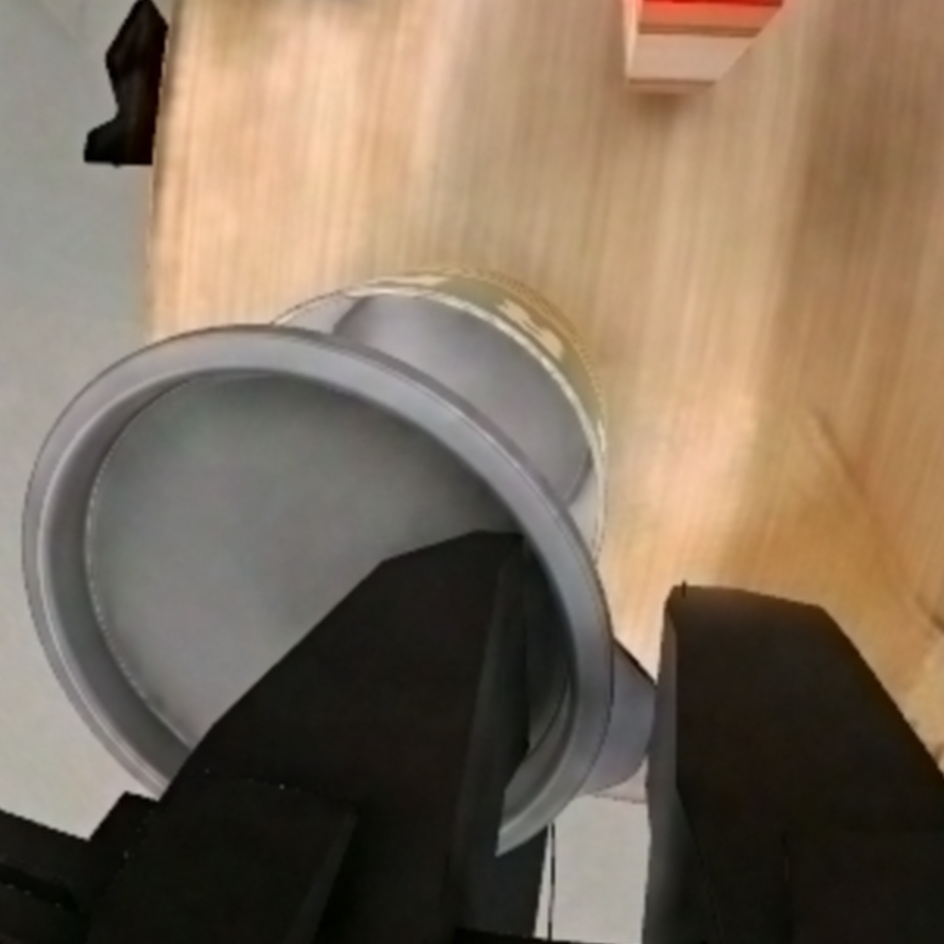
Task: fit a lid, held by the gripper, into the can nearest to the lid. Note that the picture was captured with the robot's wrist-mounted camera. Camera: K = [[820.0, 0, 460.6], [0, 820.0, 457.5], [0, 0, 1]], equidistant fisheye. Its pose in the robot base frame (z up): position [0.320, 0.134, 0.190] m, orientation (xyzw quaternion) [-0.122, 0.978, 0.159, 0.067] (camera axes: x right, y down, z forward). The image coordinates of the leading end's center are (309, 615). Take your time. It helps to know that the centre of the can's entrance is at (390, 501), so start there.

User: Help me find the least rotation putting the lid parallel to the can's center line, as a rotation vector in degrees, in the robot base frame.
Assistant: [4, -2, 0]
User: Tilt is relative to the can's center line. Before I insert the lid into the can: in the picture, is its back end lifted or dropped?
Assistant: Dropped
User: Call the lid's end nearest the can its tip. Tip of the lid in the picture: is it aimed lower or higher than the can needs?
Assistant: higher
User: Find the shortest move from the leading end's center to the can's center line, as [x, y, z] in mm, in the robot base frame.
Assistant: [0.2, 0.2, 0.0]
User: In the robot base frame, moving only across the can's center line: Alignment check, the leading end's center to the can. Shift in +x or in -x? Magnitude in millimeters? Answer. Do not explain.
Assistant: 0.2 mm +x
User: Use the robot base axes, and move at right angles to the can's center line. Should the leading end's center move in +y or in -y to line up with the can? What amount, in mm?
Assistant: 0.2 mm +y
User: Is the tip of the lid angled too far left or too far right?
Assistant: Too far right
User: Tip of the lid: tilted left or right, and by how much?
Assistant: Right by 2°
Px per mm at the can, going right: 6.5
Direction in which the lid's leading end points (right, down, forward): [0.21, -0.35, 0.91]
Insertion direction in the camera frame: [0.17, -0.29, 0.94]
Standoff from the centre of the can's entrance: 36.8 mm
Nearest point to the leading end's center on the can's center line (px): (307, 615)
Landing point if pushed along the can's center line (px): (391, 501)
